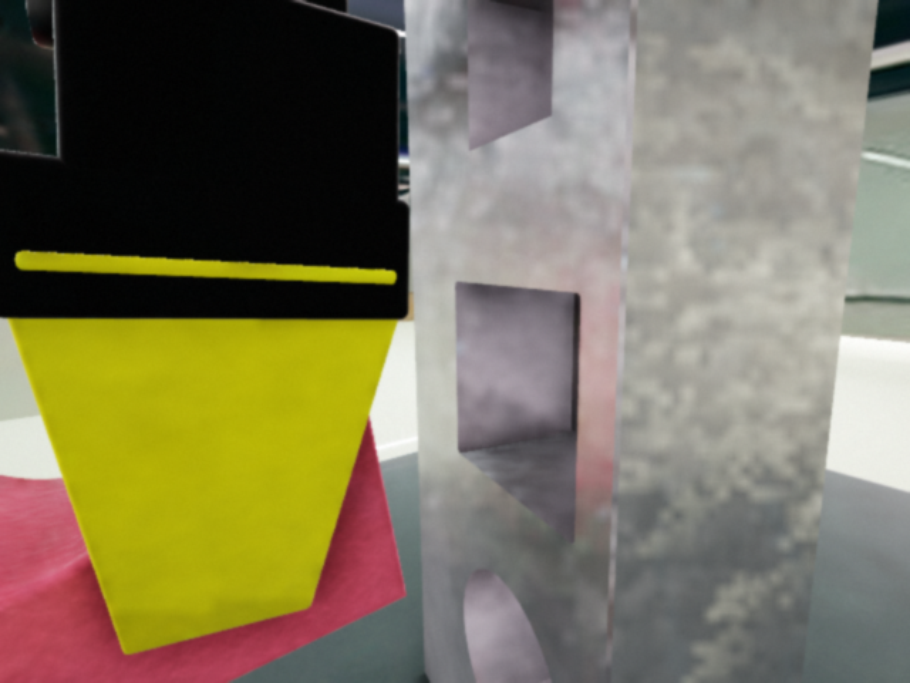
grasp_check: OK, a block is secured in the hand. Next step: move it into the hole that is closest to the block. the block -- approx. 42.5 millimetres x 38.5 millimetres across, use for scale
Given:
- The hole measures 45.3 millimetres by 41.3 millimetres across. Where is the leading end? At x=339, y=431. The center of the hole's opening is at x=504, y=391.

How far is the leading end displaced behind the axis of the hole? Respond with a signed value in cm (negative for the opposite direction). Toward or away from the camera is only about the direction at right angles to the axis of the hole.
-0.1
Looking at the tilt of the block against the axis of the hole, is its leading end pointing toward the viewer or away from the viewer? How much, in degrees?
1 degree away
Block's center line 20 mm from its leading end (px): x=211, y=471
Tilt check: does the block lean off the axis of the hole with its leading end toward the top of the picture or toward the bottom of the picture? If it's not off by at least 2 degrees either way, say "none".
Up
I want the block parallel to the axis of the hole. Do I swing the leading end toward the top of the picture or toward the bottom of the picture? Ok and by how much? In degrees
8 degrees down
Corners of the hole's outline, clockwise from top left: x=455, y=281, x=580, y=293, x=574, y=546, x=457, y=451
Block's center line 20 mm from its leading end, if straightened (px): x=208, y=452
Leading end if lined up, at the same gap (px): x=337, y=415
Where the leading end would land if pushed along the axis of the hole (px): x=508, y=405
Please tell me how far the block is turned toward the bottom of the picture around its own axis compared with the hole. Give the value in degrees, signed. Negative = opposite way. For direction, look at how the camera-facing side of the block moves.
-5
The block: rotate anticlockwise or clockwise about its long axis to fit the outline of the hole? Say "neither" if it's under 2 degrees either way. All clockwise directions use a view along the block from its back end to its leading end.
Clockwise
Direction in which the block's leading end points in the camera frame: [0.87, -0.22, 0.44]
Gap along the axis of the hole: 3.3 cm
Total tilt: 8 degrees
